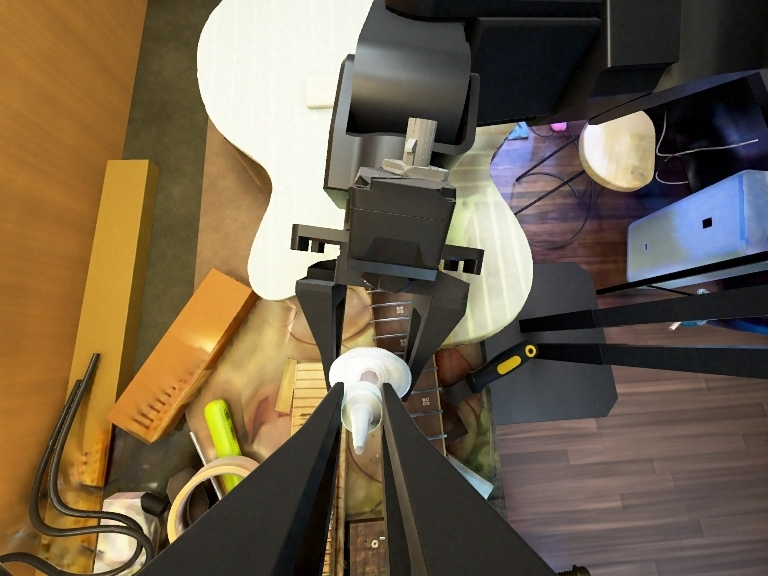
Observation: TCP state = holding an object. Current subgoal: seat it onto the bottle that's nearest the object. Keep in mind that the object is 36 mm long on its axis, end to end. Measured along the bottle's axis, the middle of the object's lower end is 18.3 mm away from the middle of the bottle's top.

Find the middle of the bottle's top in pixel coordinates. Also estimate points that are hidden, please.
(369, 380)
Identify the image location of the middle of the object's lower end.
(362, 401)
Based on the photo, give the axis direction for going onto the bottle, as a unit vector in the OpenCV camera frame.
[-0.05, 0.20, 0.98]
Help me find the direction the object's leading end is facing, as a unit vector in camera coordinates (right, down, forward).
[-0.05, 0.06, 1.00]
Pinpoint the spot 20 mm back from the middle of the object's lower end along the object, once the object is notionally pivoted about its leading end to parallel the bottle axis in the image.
(360, 415)
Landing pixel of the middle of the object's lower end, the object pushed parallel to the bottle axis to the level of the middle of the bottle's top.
(363, 393)
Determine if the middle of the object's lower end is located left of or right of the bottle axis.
left
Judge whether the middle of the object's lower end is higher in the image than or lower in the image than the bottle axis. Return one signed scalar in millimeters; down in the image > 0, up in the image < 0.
6
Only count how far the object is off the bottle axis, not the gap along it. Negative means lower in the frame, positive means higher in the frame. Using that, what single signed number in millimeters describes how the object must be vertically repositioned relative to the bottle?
+6 mm
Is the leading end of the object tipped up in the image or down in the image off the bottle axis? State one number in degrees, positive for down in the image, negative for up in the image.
-8
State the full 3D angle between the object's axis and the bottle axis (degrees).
8
